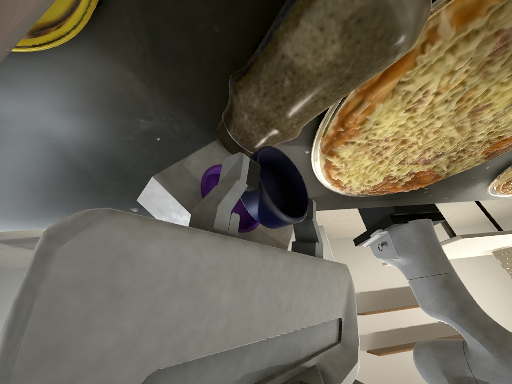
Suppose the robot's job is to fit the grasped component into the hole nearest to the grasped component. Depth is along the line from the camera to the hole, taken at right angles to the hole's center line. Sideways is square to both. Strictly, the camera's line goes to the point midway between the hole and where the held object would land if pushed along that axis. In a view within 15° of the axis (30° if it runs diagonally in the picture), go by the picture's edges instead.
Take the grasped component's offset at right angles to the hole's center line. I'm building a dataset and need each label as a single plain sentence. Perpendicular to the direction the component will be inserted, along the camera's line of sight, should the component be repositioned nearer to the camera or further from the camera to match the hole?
It should be repositioned further from the camera.
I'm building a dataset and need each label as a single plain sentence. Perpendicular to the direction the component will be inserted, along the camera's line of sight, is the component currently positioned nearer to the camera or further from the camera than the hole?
It is positioned nearer to the camera.
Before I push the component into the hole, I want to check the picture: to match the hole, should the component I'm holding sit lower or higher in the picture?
higher
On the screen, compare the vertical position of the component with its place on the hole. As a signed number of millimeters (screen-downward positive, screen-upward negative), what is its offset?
+12 mm
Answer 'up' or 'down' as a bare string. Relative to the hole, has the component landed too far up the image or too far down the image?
down
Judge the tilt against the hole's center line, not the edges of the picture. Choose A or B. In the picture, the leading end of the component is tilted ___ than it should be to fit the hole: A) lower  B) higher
B
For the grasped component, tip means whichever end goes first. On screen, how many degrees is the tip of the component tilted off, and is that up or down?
5°, up
